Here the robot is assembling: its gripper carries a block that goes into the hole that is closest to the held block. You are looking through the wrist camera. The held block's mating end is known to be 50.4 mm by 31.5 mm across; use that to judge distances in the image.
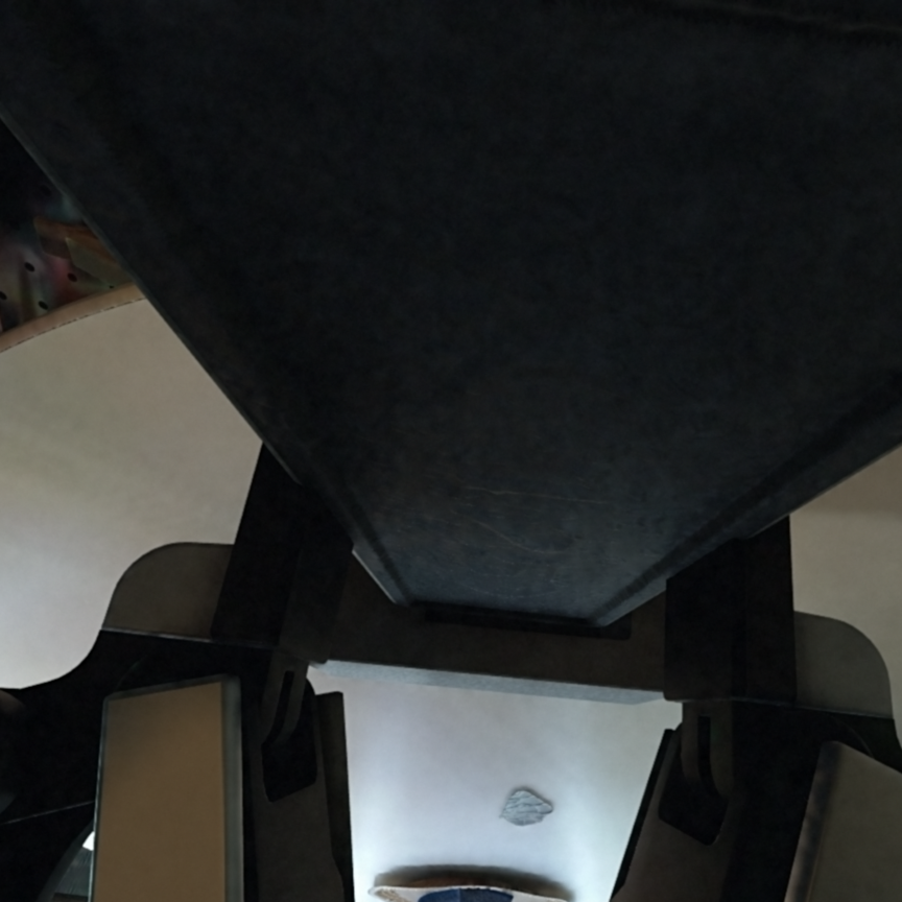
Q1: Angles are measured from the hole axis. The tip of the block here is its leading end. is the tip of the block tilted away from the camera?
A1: yes
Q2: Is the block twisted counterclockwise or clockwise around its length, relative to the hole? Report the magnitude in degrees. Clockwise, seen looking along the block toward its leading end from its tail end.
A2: Clockwise, 1°
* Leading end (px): (505, 555)
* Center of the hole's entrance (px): (526, 562)
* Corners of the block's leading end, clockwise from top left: (420, 486), (603, 507), (596, 629), (400, 607)
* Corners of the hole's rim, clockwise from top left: (429, 488), (632, 510), (631, 641), (409, 619)
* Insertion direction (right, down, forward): [-0.07, 0.34, 0.94]
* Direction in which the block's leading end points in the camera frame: [-0.06, 0.29, 0.96]
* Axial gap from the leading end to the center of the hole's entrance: 0.0014 m
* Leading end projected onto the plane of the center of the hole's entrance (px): (505, 557)
